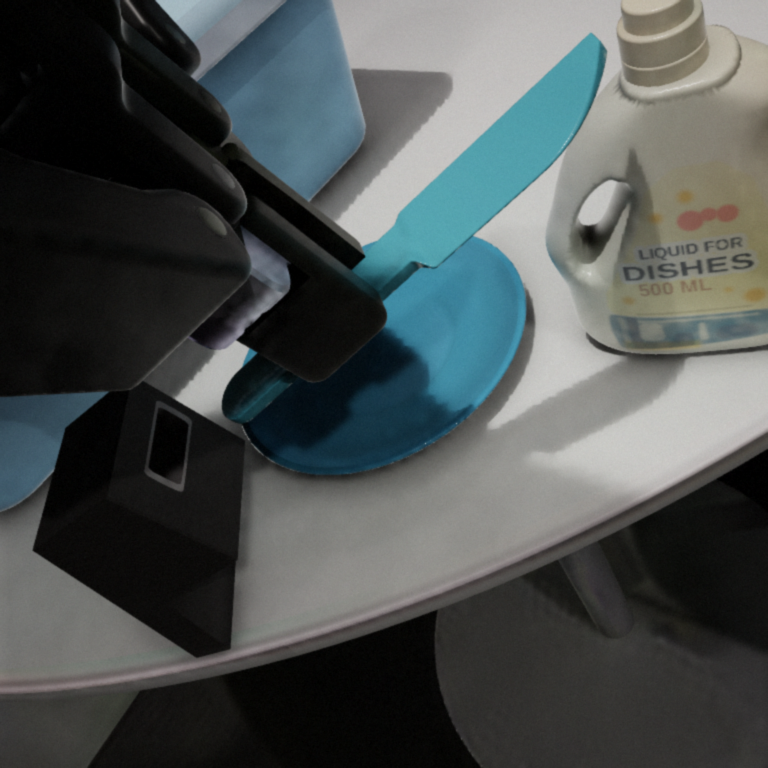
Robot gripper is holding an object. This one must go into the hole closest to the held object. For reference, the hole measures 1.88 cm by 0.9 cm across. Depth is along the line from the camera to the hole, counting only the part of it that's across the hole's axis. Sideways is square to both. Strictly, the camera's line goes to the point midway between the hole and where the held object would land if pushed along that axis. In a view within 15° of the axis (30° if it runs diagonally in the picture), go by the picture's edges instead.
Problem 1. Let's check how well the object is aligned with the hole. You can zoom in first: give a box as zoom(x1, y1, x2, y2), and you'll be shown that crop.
zoom(80, 340, 280, 540)
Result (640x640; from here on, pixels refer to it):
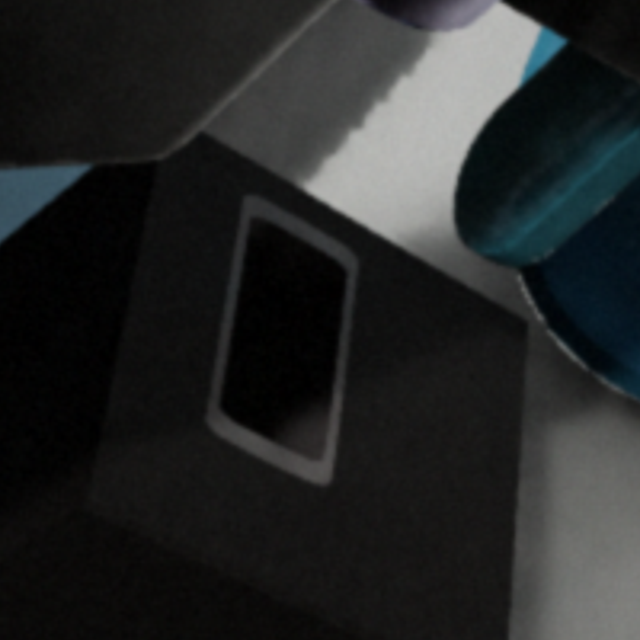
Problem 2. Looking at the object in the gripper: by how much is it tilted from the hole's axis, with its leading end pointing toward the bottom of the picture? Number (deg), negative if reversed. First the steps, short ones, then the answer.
Leading end at (468, 230)
10 mm back along its center line: (565, 140)
If it were straight, that would be at (567, 158)
The difference has a component of 15.5 px toward the top of the picture
At about 15.06 px/mm, that's 15.5 / 15.06 = 1.0 mm
Its back end leans asin(1.0 / 10) = 6° that way, so its leading end points toward the bottom of the picture
=> 6
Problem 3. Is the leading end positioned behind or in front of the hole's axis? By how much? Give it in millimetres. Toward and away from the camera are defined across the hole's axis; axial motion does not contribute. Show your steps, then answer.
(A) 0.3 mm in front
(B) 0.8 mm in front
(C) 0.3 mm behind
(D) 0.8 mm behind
Leading end at (468, 230), hole at (286, 336)
Gap along the axis ≈ 18.9 mm
Pushed straight in, it lands at (293, 357)
Its miss has a component of 7.5 px toward the viewer
Scale that way ≈ 9.49 px/mm
Offset = 7.5 / 9.49 = 0.8 mm
=> B
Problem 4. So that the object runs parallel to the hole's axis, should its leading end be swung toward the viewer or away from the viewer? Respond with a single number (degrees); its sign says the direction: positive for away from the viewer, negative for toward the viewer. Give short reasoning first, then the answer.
If it were straight, the object would be seen about 54° from end-on
It's seen about 61° from end-on
Its back end leans 61 - 54 = 7° away from the viewer, so its leading end points toward the viewer
=> 7
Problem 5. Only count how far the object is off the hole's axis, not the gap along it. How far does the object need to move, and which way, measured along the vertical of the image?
1.5 mm toward the top
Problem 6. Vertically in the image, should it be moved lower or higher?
Higher
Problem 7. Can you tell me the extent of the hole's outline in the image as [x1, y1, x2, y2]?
[217, 210, 349, 468]
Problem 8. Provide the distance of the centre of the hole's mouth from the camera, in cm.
18.8 cm
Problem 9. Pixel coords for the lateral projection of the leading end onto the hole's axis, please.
(460, 209)
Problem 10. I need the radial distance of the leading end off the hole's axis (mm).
1.7 mm
